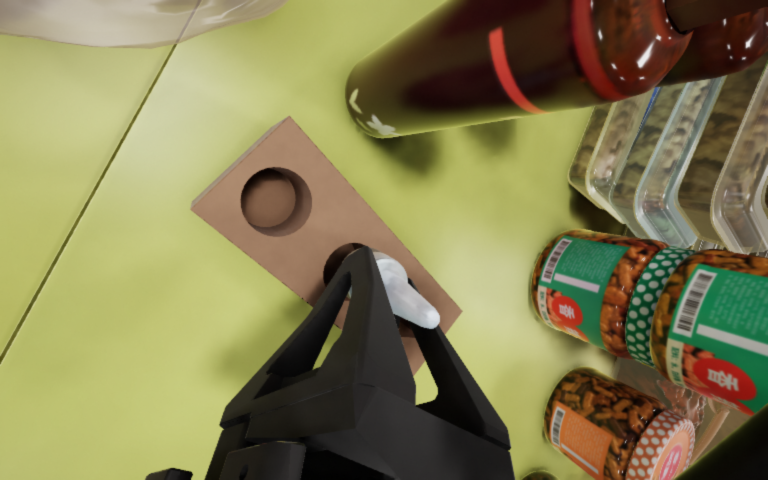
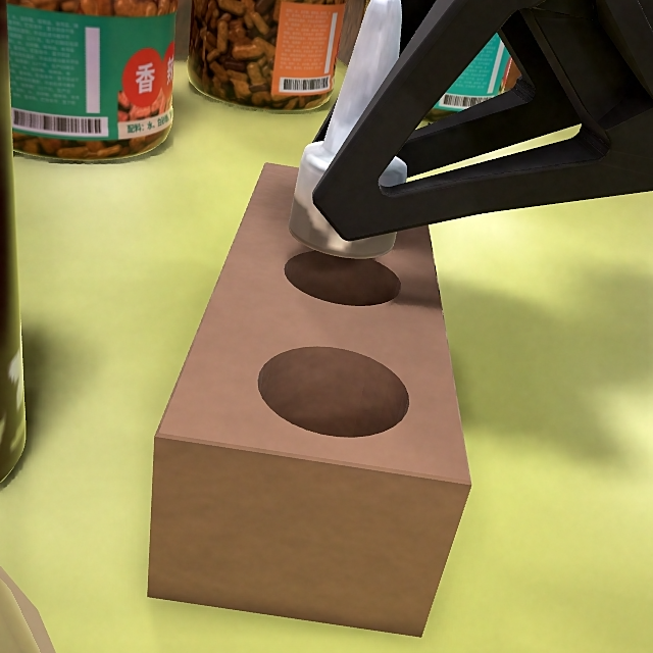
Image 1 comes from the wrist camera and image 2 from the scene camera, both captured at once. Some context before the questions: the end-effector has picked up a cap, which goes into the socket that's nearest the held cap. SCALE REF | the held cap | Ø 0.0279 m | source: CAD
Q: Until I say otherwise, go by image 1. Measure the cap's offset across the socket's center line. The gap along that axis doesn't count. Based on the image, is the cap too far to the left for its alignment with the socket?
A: No

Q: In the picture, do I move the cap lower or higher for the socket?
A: Move it lower in the picture.

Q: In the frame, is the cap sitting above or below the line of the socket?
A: Above

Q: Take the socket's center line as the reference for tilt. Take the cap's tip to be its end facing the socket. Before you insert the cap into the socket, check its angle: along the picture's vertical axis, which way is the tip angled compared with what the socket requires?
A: Up

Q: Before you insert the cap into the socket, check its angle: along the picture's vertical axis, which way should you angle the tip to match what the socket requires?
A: Down

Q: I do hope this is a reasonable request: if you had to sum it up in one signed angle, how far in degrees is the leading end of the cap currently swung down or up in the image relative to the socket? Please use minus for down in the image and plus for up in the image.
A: +1.5°
